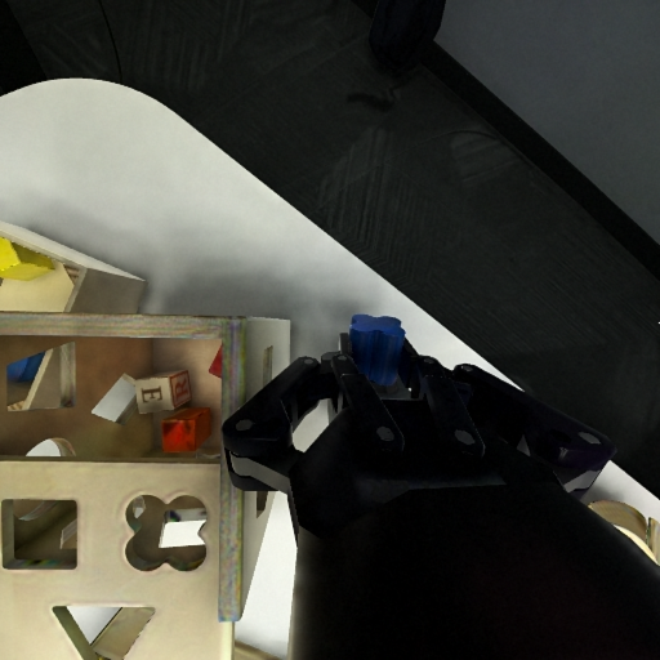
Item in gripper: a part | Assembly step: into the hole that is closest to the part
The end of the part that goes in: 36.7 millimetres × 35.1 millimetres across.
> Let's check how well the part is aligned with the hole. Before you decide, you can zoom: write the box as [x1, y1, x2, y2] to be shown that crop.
[270, 300, 400, 430]
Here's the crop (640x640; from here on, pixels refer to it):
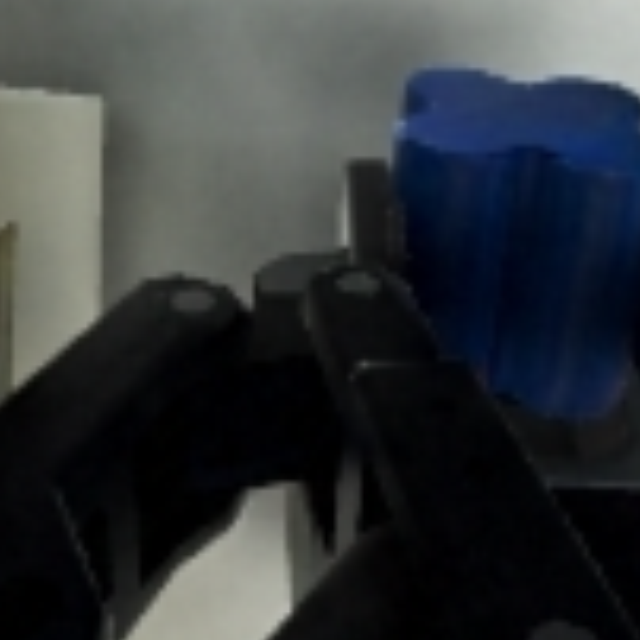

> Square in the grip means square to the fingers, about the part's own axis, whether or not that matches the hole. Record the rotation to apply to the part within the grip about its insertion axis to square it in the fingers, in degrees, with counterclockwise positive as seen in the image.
+7°

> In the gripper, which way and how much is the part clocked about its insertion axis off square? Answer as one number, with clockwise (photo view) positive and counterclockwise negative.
7°

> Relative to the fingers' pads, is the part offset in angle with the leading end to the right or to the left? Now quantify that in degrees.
0°

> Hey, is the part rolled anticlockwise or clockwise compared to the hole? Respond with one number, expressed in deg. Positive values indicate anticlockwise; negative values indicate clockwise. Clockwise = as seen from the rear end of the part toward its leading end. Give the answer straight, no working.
-10

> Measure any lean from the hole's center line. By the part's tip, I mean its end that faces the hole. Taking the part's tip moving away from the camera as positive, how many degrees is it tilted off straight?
-4°
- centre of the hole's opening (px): (490, 379)
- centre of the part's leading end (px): (495, 346)
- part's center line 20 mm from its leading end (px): (510, 234)
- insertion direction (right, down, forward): [-0.04, 0.89, 0.46]
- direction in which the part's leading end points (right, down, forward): [-0.04, 0.91, 0.40]
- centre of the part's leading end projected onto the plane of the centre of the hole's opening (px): (490, 380)
